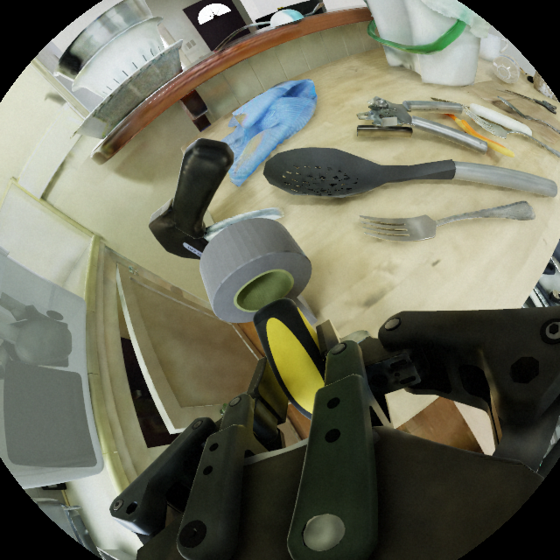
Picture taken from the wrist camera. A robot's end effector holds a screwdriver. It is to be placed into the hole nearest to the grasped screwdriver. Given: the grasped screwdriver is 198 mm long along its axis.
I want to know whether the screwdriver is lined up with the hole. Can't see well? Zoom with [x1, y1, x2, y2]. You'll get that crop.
[190, 260, 360, 430]
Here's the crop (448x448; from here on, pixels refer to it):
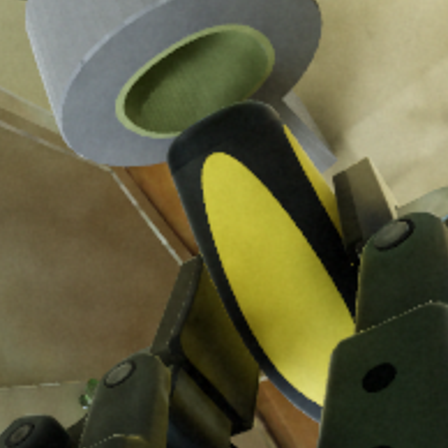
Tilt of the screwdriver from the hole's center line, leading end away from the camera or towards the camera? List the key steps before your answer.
If it were straight, the screwdriver would be seen about 63° from end-on
It's seen about 78° from end-on
Its tail end leans 78 - 63 = 15° away from the camera, so its leading end points towards the camera
=> Towards
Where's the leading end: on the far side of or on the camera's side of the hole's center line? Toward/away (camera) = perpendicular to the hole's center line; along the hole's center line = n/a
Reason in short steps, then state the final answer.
Leading end at x=211, y=118, hole at x=198, y=86
Gap along the axis ≈ 3.1 mm
Pushed straight in, it lands at x=205, y=105
Its miss has a component of 20.0 px away from the camera
Scale that way ≈ 2.58 px/mm
Offset = 20.0 / 2.58 = 7.8 mm
=> Far side
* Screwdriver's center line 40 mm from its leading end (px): x=309, y=301
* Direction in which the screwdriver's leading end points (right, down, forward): [-0.46, -0.84, 0.28]
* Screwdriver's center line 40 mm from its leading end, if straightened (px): x=310, y=301
